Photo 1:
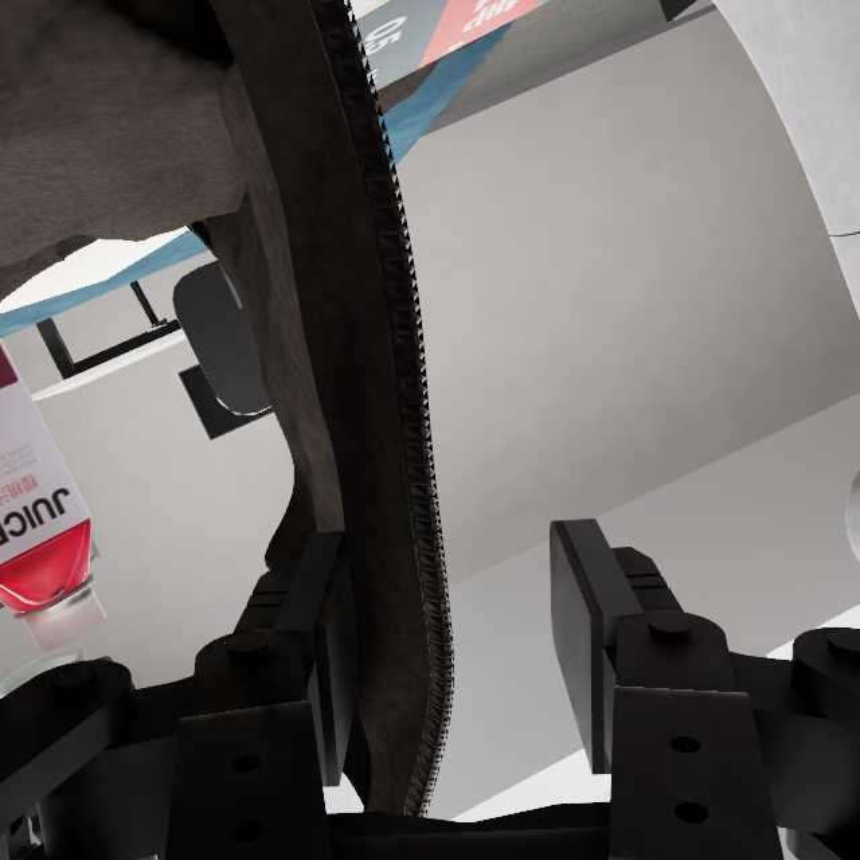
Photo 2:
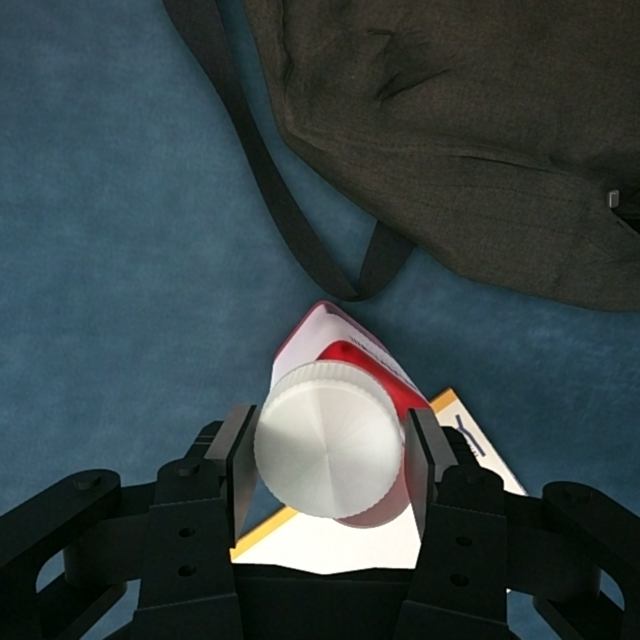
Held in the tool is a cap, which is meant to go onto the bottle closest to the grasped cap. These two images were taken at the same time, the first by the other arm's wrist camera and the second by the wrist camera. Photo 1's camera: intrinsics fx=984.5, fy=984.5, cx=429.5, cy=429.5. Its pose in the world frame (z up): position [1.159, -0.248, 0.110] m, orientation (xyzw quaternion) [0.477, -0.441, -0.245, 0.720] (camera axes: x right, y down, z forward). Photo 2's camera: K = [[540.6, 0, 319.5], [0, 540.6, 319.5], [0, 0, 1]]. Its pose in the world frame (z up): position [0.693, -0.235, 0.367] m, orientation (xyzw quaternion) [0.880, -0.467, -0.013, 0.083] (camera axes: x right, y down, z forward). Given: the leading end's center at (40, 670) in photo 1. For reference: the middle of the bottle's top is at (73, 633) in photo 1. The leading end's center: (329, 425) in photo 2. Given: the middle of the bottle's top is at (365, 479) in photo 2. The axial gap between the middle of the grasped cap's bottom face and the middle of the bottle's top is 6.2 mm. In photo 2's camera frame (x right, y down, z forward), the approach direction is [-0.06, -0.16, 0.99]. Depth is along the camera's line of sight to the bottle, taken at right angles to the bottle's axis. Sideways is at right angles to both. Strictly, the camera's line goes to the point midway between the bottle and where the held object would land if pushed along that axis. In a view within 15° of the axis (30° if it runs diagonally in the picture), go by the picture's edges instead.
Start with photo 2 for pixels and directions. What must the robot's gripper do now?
Tilt the cap's tail end 6 degrees to the right, pivoting on its leading end. Shift the cap 6.3 mm to the right and 22.7 mm away from the viewer. Then guide it straight on.
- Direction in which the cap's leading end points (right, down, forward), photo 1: [-0.31, -0.93, -0.21]
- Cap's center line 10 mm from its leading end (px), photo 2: (328, 439)
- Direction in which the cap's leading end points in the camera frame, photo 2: [0.04, -0.20, 0.98]
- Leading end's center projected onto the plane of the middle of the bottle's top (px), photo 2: (328, 418)
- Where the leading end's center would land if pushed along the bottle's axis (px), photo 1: (34, 658)
